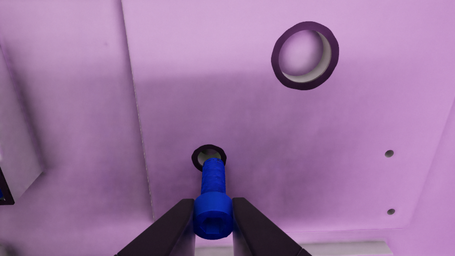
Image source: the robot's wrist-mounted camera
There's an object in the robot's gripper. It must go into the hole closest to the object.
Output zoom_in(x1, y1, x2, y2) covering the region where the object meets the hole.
zoom_in(160, 120, 280, 240)
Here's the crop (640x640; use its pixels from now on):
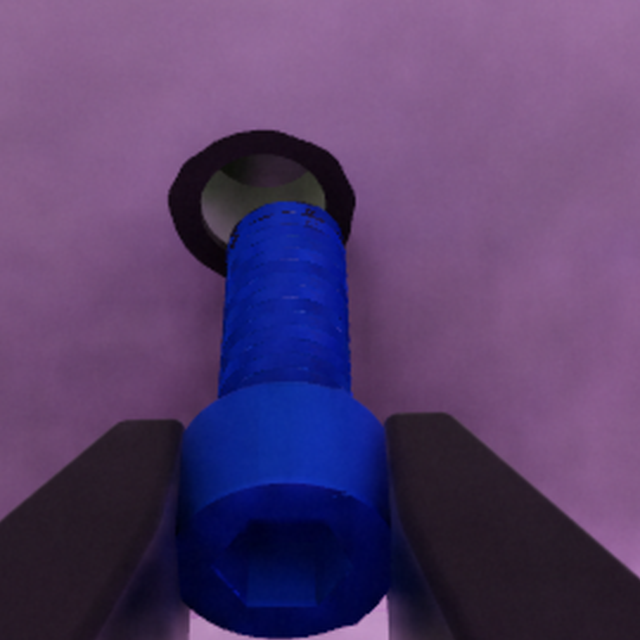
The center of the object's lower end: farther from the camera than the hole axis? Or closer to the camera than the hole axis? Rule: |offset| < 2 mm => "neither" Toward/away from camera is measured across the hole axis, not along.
farther
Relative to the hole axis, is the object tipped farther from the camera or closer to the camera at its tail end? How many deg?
5° farther
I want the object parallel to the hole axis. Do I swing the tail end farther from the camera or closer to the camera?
closer
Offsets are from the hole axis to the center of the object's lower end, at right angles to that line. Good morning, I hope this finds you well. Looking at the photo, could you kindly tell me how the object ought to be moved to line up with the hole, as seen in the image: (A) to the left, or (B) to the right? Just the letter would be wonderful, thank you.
A
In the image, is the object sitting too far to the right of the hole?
Yes
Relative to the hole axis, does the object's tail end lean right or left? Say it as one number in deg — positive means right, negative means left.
1
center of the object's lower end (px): [286, 247]
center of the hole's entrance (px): [263, 208]
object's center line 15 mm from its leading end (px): [290, 398]
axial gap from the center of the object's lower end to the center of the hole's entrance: 1.1 mm
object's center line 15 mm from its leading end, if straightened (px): [286, 383]
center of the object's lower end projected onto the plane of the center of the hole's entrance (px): [286, 239]
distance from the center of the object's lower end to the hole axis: 3.0 mm
